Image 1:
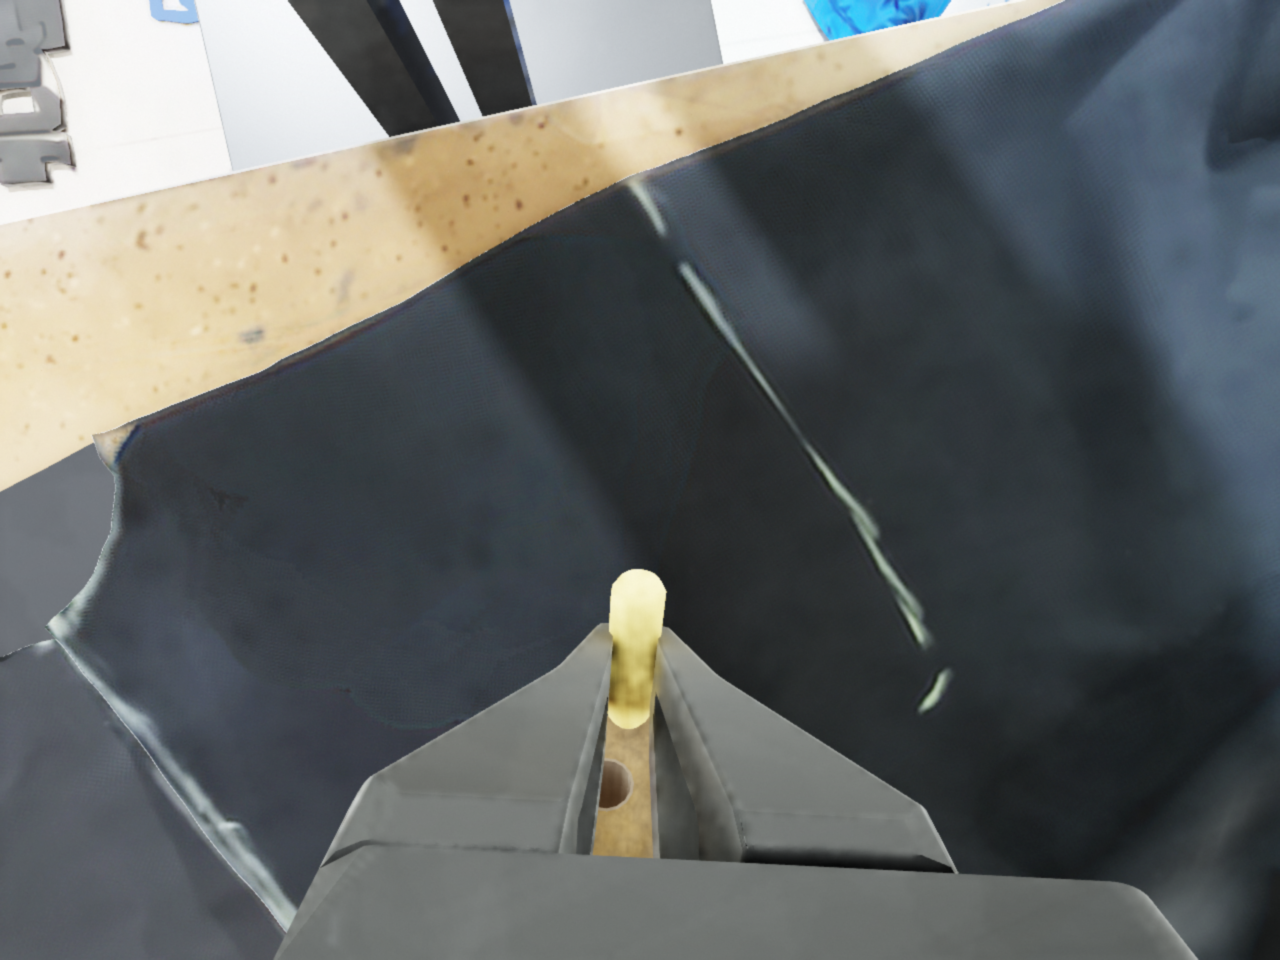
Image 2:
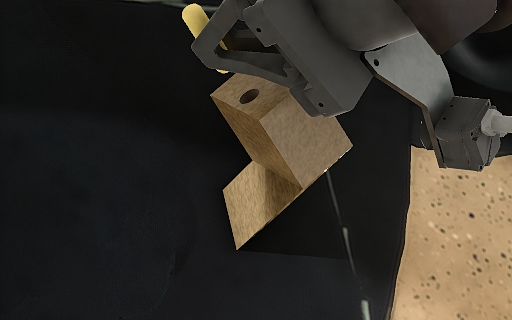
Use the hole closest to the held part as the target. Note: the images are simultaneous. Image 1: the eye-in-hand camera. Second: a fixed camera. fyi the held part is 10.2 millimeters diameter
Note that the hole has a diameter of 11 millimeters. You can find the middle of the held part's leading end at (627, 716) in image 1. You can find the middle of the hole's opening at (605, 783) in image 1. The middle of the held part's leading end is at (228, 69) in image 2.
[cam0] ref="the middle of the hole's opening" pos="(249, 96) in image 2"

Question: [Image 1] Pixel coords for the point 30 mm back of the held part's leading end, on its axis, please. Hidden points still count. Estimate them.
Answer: (636, 616)
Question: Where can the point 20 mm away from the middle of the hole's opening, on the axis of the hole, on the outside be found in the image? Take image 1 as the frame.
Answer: (608, 726)
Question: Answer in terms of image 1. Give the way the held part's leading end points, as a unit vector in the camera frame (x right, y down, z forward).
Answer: [-0.07, 0.85, 0.52]
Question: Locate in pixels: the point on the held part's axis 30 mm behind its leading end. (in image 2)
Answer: (198, 22)
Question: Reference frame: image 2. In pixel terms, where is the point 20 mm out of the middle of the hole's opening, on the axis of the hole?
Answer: (229, 65)
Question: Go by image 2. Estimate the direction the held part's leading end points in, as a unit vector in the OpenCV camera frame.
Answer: [0.48, 0.73, 0.49]
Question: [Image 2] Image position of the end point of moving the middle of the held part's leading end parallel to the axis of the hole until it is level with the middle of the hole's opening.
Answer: (242, 91)
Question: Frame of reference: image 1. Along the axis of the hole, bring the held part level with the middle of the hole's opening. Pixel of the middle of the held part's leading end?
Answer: (625, 757)
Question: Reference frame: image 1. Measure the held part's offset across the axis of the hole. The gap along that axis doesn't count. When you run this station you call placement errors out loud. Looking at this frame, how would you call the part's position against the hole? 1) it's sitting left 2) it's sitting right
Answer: 2
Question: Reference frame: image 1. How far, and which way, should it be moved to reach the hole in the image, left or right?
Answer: 4 mm left
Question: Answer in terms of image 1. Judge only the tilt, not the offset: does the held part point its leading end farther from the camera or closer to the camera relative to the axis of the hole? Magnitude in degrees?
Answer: Closer, 0.2 degrees
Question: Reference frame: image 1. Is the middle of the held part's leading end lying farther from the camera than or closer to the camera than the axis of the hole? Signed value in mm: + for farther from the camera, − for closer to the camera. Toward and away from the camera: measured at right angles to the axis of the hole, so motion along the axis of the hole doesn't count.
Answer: 7
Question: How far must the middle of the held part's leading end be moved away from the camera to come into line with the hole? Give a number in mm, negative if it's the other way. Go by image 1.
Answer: -7
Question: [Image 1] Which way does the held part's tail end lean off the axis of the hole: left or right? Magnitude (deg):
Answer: Right, 0.7 degrees
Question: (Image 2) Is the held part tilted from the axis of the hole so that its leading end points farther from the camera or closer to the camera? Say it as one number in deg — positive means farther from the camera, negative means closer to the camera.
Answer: -0.7
